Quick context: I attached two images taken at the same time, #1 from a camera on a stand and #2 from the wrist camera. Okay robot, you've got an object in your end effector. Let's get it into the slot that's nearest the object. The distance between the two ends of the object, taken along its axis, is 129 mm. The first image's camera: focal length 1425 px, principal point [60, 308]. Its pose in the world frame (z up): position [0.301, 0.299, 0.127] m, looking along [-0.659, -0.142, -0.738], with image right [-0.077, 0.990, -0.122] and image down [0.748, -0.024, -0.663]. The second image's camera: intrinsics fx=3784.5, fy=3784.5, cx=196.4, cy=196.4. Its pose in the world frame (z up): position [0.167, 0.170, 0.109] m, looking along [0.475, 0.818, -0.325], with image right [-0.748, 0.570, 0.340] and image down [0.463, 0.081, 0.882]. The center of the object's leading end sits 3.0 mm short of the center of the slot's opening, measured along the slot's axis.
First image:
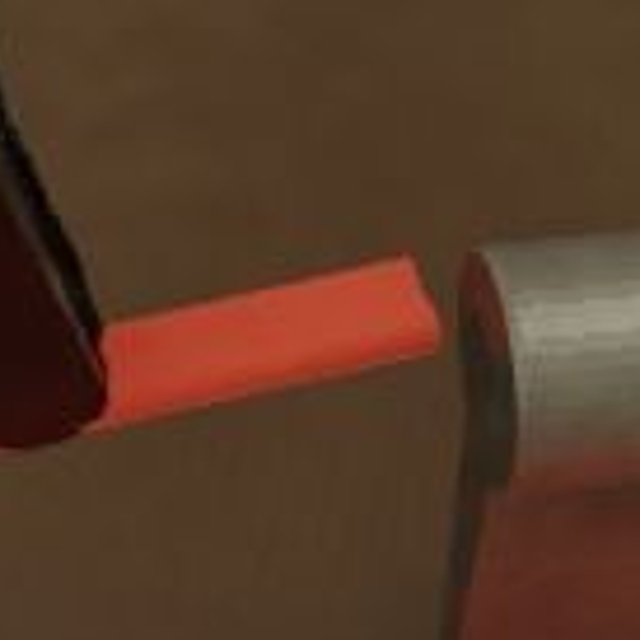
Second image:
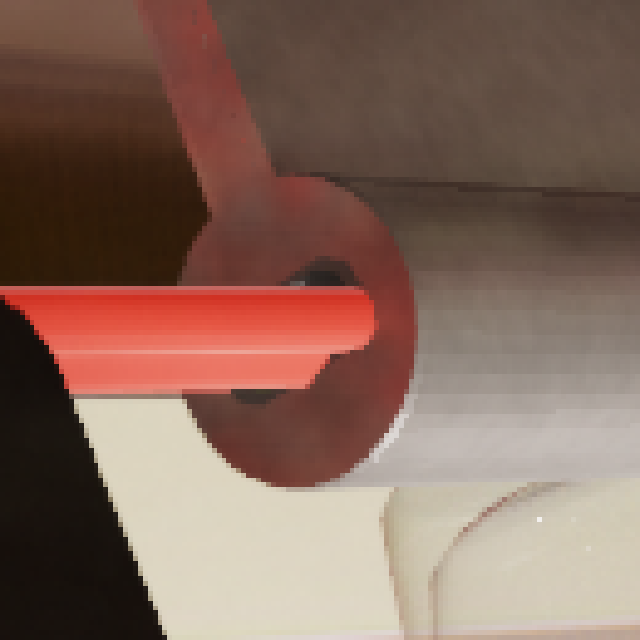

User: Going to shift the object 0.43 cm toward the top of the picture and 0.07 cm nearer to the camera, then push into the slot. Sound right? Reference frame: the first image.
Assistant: Not yet. That move goes the wrong way. Swing the object's back end 7.3° toward the top of the picture and 2.4° further from the camera, pivoting on its leading end. Move the object 0.43 cm toward the bottom of the picture and 0.07 cm nearer to the camera. Then push it straight in.
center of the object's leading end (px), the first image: [423, 303]
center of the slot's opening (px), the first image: [485, 370]
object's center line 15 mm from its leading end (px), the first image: [175, 360]
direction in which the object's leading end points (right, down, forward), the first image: [0.97, -0.22, -0.02]
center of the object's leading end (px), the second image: [325, 337]
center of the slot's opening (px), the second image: [291, 331]
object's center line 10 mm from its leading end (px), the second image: [153, 339]
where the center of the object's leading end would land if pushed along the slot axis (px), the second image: [367, 338]
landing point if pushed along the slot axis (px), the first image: [474, 298]
